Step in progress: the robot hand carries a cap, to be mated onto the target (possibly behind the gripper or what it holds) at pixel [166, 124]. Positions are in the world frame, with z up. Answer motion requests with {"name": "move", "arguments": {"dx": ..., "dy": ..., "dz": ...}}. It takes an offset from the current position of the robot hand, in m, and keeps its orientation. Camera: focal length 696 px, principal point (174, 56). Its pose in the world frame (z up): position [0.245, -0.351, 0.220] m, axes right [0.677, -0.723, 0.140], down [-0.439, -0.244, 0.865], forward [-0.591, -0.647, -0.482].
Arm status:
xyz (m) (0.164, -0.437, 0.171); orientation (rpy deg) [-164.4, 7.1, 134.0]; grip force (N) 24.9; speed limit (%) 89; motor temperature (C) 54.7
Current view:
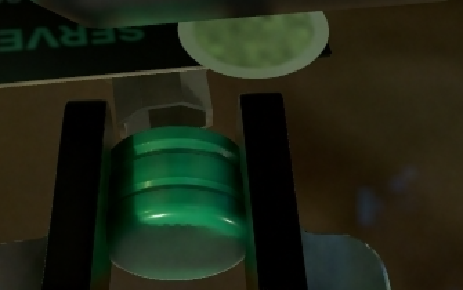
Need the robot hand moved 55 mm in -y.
{"name": "move", "arguments": {"dx": 0.000, "dy": -0.055, "dz": 0.000}}
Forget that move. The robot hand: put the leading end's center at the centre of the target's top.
{"name": "move", "arguments": {"dx": -0.007, "dy": -0.006, "dz": -0.012}}
